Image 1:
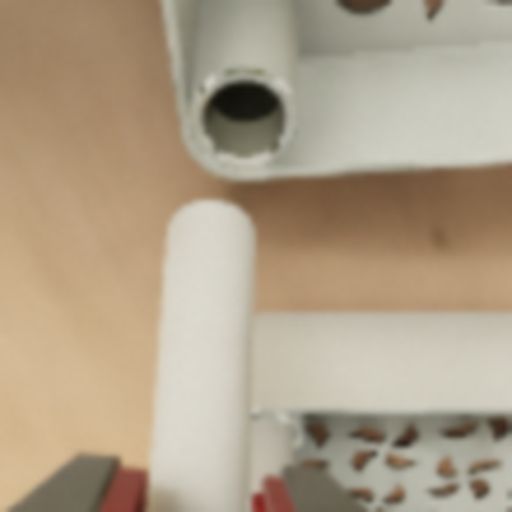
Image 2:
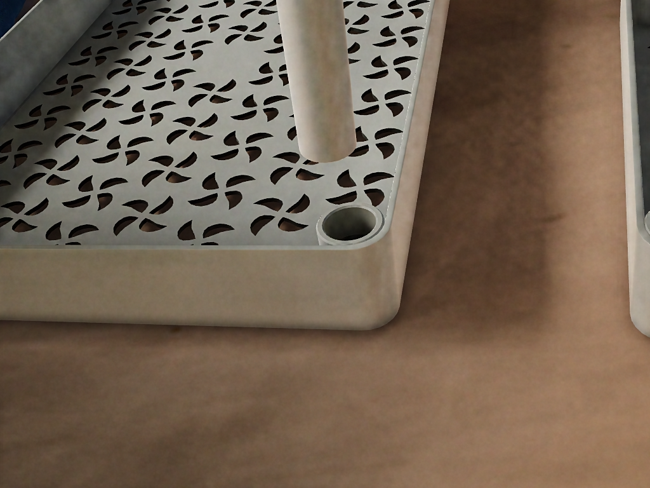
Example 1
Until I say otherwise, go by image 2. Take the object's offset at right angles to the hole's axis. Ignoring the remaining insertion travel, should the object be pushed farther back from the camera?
Yes.
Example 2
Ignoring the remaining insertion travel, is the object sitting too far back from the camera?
No.
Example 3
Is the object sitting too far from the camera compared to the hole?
No
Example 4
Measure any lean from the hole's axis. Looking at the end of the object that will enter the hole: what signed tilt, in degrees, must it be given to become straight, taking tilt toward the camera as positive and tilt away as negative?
2°
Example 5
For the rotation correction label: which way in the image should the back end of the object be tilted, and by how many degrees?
Left, 3°
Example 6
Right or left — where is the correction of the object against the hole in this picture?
Right
